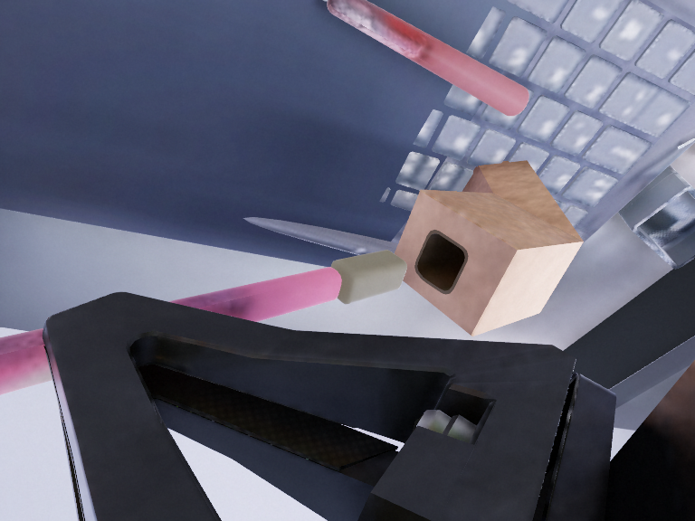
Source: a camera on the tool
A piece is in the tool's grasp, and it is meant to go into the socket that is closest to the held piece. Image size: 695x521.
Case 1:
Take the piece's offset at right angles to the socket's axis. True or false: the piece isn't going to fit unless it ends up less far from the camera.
True
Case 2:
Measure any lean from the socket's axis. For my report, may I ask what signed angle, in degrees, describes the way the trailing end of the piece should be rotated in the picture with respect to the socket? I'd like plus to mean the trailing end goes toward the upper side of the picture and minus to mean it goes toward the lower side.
+5°
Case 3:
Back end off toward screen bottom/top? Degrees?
Toward screen bottom, 5°
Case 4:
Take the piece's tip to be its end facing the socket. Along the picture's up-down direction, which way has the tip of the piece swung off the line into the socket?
Upward
